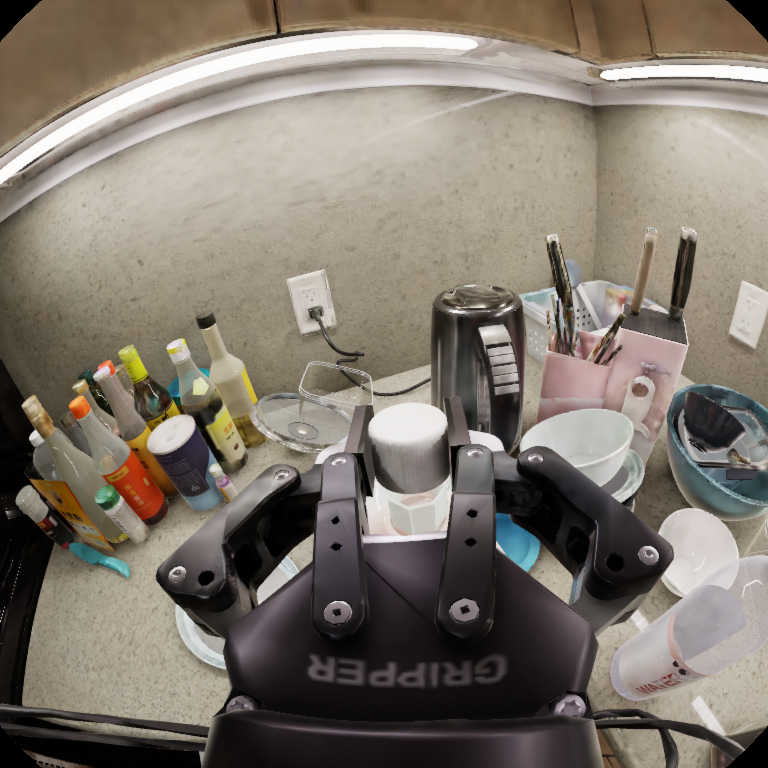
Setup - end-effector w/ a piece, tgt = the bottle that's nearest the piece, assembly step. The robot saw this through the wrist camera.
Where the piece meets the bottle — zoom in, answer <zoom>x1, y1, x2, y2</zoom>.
<zoom>330, 370, 490, 530</zoom>
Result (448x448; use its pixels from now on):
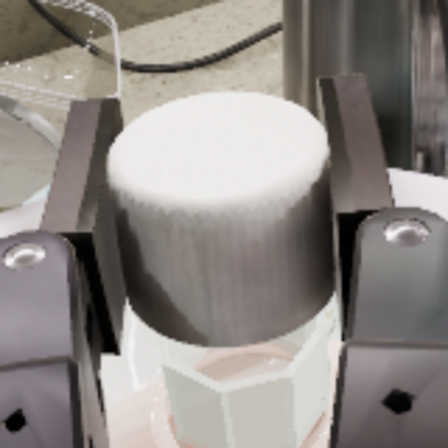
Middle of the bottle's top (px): (238, 318)
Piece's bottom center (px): (232, 277)
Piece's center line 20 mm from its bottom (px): (220, 166)
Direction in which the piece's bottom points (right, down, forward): [0.13, 0.90, 0.42]
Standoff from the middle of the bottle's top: 4 mm
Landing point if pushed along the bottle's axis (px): (234, 294)
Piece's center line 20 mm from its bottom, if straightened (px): (219, 180)
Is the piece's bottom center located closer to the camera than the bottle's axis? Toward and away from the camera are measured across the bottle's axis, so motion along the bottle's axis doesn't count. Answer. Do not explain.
No
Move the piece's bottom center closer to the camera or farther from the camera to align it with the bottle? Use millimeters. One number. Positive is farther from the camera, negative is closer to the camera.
-5
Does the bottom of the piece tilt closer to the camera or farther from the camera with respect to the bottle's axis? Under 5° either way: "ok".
Closer
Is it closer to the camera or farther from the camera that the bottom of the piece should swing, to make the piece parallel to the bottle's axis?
Farther
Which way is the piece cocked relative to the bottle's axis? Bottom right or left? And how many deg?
Left, 0.9°
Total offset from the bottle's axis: 5 mm
